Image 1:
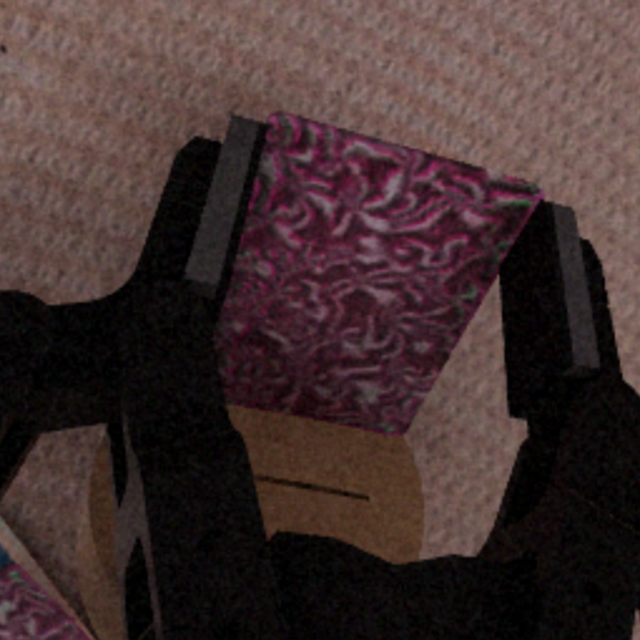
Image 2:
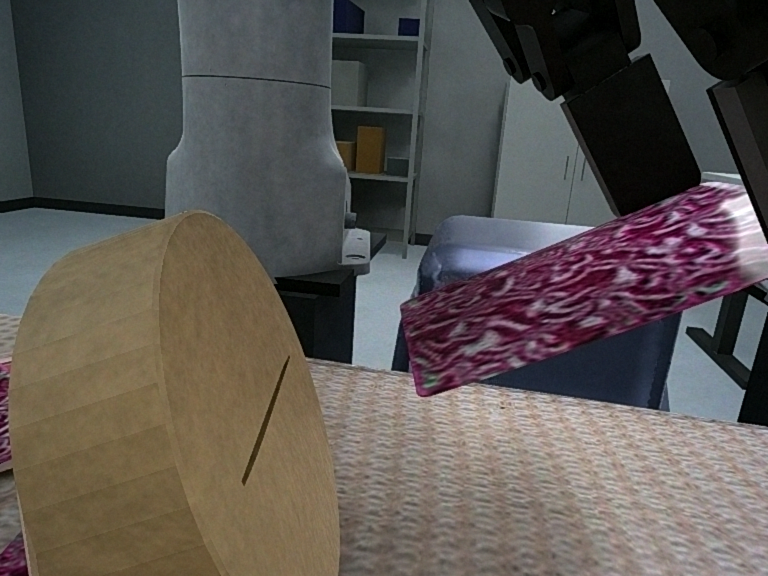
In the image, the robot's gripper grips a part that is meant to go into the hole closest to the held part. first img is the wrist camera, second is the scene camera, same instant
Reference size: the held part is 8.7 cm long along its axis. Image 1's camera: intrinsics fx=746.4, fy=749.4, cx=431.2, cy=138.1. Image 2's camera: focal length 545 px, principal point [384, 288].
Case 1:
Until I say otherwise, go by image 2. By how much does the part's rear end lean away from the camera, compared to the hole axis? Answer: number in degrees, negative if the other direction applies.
-1

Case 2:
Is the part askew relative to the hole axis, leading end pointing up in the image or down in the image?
Down
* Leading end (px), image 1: [295, 416]
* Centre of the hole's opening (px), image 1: [270, 479]
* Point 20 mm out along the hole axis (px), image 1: [289, 435]
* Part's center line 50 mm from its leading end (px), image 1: [356, 281]
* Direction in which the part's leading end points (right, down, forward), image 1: [-0.36, 0.77, 0.52]
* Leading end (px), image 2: [406, 341]
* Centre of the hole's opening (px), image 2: [271, 405]
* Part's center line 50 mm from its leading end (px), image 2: [623, 259]
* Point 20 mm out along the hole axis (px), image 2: [356, 379]
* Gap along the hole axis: 33 mm
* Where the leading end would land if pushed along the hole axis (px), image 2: [266, 386]
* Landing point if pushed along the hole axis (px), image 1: [261, 492]

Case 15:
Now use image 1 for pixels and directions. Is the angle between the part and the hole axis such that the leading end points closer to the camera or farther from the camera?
Farther

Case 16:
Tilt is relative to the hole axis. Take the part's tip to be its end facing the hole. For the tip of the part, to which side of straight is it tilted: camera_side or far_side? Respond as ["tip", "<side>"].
["tip", "far_side"]
